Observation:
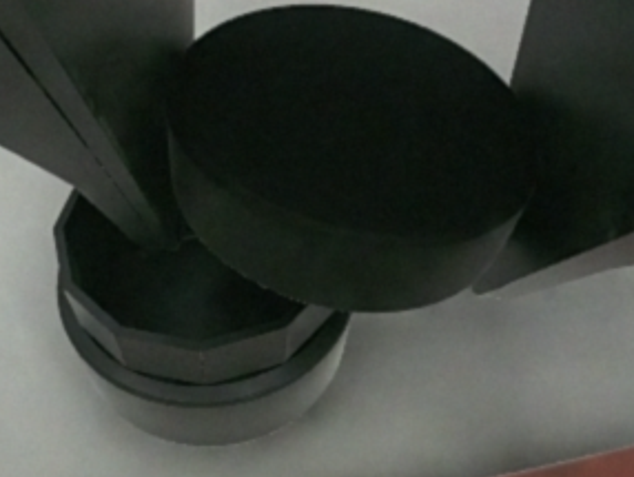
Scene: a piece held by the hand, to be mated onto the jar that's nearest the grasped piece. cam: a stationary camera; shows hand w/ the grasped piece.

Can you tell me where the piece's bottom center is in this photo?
(344, 168)
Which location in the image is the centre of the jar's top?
(198, 218)
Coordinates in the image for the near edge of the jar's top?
(182, 351)
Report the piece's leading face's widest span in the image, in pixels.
341
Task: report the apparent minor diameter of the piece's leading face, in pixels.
236
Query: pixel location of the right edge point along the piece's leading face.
(501, 187)
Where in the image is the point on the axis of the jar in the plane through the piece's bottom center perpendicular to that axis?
(196, 197)
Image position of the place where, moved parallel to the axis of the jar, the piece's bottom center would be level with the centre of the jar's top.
(341, 189)
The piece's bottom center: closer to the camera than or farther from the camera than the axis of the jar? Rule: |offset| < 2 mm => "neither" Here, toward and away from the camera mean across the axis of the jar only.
farther
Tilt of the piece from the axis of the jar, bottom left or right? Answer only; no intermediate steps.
left
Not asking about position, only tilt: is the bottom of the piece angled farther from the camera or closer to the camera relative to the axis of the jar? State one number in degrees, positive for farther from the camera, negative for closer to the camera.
-1
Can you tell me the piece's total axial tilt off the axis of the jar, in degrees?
4
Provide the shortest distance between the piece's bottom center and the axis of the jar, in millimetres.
21
